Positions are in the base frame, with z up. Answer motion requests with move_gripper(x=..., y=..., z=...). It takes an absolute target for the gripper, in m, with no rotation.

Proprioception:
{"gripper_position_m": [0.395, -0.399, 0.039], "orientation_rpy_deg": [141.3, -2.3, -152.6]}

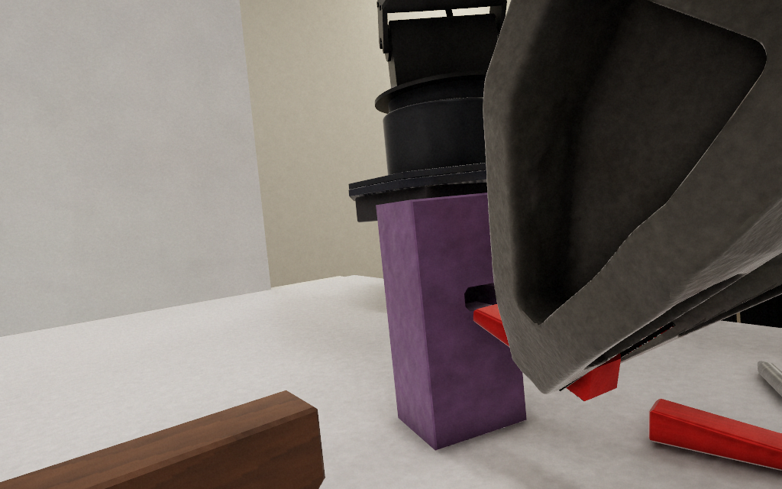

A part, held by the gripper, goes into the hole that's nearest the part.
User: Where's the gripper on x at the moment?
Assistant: 0.395
